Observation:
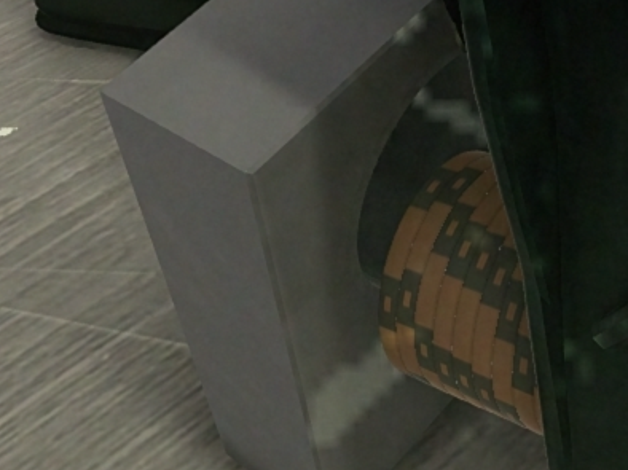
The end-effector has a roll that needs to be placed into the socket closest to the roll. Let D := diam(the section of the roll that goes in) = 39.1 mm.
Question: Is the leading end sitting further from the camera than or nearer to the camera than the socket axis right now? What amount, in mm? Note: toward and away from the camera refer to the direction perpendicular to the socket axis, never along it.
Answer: 9 mm further
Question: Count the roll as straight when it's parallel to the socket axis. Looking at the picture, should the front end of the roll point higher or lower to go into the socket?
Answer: higher
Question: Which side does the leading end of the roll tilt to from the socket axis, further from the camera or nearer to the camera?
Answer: further
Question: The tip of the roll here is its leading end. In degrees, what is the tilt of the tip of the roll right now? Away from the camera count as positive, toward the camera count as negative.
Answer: +5.4°
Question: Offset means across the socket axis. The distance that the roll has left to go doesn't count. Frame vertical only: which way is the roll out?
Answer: Toward the bottom
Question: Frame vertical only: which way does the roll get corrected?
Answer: Toward the top
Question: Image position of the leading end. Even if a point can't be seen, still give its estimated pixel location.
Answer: (448, 264)
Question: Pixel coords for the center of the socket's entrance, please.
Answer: (441, 171)
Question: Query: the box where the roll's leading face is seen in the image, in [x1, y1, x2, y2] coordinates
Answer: [377, 150, 511, 374]
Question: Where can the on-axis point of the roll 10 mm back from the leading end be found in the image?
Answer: (501, 283)
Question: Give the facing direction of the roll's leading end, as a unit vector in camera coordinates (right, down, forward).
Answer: [-0.70, -0.26, 0.67]
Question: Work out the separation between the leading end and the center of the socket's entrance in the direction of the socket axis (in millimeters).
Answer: 5
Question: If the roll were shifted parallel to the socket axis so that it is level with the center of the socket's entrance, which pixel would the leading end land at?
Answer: (424, 251)
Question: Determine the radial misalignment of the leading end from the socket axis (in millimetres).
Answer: 16
